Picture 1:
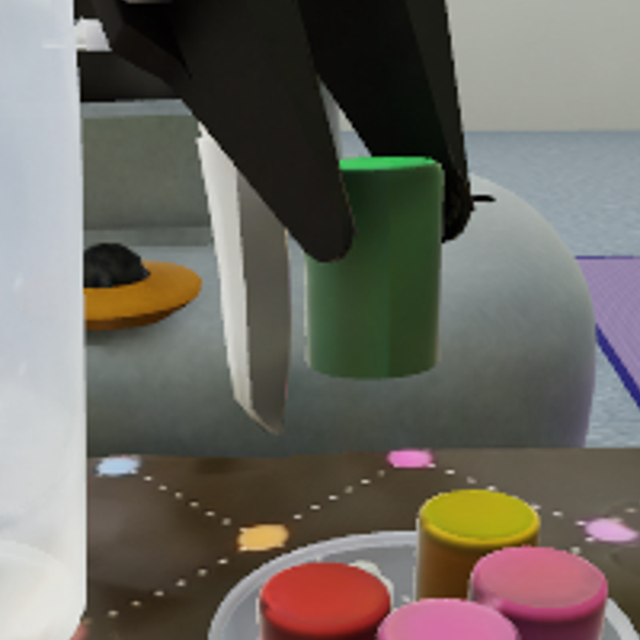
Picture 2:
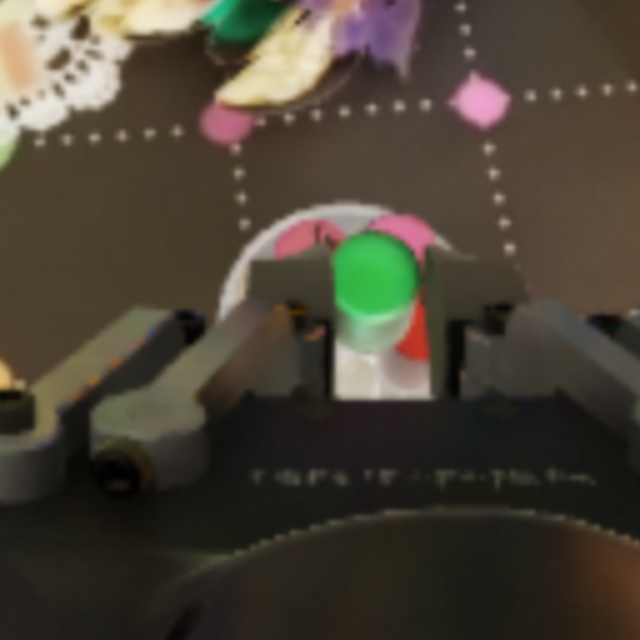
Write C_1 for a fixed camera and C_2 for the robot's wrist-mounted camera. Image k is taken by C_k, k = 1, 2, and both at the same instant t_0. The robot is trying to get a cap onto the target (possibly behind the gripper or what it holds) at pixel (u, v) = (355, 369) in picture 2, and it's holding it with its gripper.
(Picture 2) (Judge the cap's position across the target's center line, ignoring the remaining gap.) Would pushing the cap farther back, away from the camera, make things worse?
Yes

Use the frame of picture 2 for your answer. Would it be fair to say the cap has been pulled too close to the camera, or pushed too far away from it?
pushed

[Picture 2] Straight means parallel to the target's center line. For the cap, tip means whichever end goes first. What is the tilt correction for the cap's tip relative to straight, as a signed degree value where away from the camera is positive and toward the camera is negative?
-4°

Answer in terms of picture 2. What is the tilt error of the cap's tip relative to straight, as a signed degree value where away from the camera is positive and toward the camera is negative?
+4°

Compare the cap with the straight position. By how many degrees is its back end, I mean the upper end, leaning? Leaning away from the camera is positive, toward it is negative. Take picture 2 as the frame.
-4°
